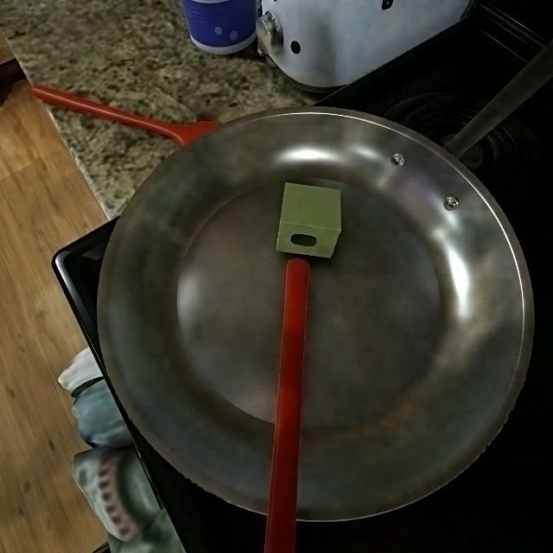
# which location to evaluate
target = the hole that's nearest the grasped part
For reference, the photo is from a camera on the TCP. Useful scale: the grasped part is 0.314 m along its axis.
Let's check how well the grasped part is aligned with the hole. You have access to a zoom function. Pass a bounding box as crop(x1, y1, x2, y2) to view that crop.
crop(240, 200, 370, 330)
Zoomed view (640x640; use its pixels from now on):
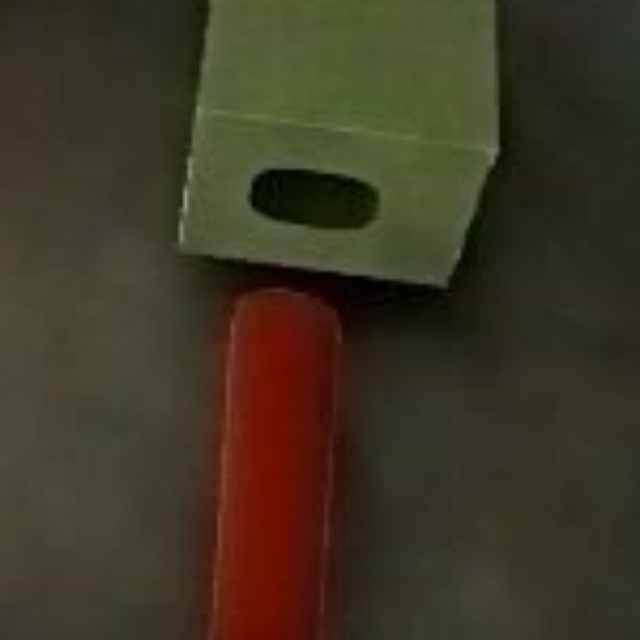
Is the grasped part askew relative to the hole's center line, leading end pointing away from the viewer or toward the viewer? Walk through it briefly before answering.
If it were straight, the grasped part would be seen about 51° from end-on
It's seen about 48° from end-on
Its tail end leans 51 - 48 = 3° toward the viewer, so its leading end points away from the viewer
Final answer: away
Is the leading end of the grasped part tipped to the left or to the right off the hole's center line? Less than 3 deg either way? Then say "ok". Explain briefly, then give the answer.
Leading end at [287, 299]
50 mm back along its center line: [268, 574]
If it were straight, that would be at [264, 584]
The difference has a component of 3.8 px to the right
At about 7.42 px/mm, that's 3.8 / 7.42 = 0.5 mm
Its tail end leans asin(0.5 / 50) = 1° that way, so its leading end points to the left
Final answer: ok
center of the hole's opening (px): [314, 199]
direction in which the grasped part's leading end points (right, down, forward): [0.09, -0.78, 0.62]
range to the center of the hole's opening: 26.0 cm
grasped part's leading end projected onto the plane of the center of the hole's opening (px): [294, 200]
